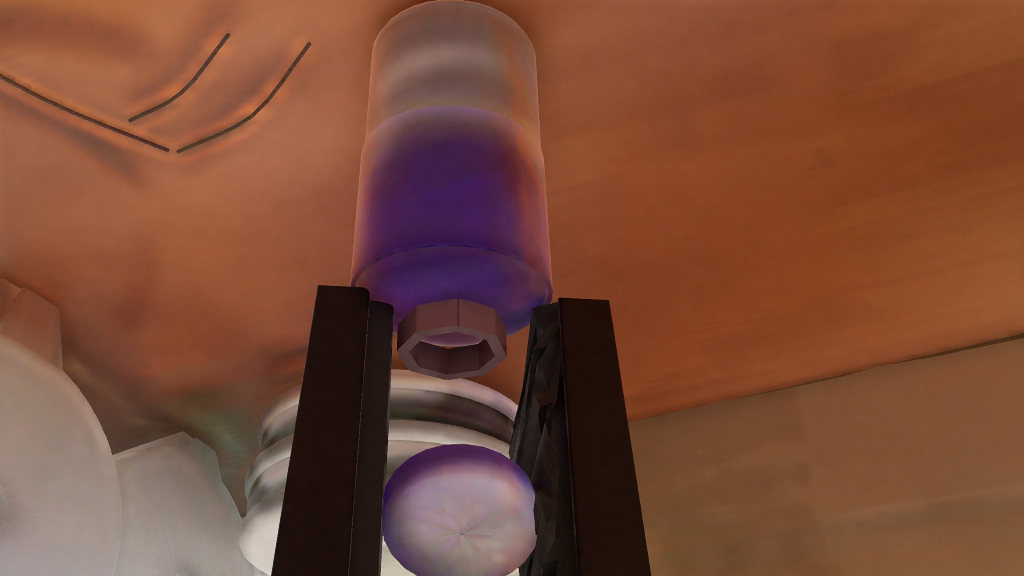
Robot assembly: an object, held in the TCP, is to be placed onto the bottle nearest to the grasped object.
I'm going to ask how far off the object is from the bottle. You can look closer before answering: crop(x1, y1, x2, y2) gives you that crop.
crop(300, 236, 640, 576)
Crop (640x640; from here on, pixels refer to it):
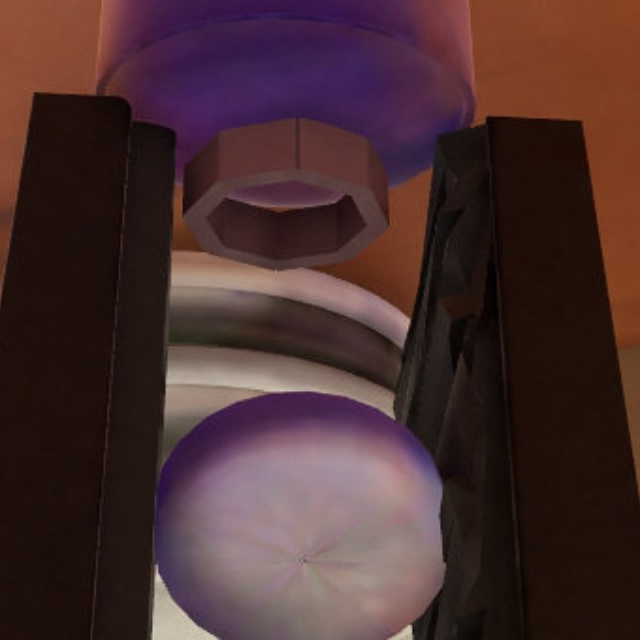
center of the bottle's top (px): [285, 221]
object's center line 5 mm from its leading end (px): [302, 539]
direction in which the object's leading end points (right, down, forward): [-0.07, -0.41, 0.91]
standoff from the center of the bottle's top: 18 mm
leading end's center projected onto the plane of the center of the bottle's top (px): [300, 246]

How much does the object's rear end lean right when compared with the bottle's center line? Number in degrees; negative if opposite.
1

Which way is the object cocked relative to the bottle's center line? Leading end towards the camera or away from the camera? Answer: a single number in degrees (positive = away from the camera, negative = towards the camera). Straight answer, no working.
32

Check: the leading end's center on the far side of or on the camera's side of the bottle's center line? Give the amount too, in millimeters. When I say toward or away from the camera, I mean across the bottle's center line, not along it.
3 mm to the far side
